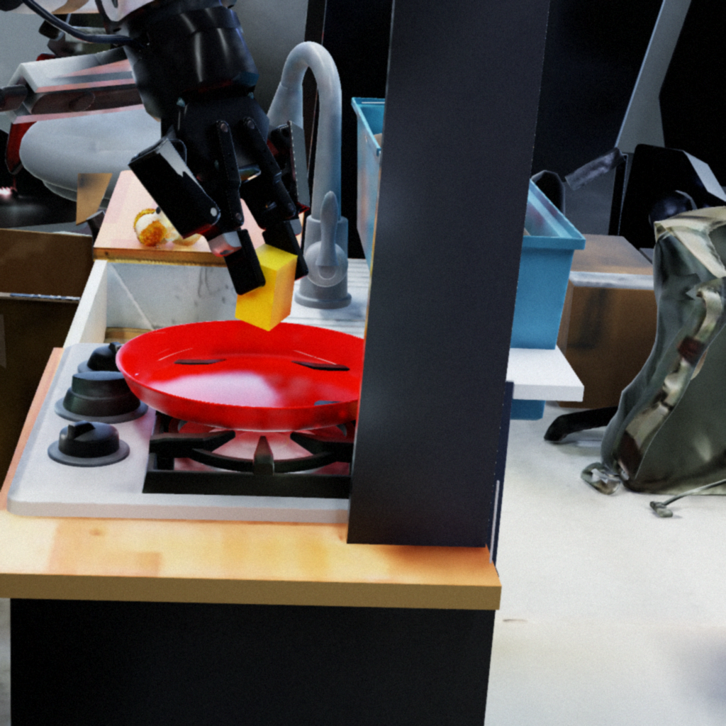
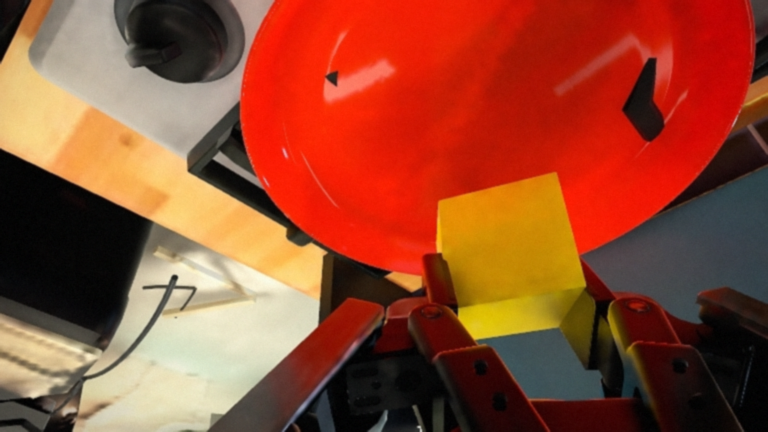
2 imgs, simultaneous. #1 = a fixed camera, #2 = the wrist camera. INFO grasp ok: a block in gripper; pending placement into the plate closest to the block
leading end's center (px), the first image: (262, 316)
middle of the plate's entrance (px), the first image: (259, 360)
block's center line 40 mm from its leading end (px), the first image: (270, 256)
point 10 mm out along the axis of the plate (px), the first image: (260, 345)
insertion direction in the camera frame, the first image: [-0.06, 0.95, 0.30]
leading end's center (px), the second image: (490, 211)
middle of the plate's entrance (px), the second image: (482, 148)
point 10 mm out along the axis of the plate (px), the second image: (486, 167)
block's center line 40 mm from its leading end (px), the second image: (507, 318)
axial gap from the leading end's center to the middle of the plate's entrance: 30.1 mm
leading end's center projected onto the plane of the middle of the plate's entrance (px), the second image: (479, 152)
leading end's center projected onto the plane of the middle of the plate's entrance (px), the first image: (260, 361)
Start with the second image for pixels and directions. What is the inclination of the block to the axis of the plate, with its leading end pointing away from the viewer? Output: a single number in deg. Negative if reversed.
-5
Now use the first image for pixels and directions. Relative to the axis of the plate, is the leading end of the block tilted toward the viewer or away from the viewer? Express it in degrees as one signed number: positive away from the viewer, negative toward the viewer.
+3
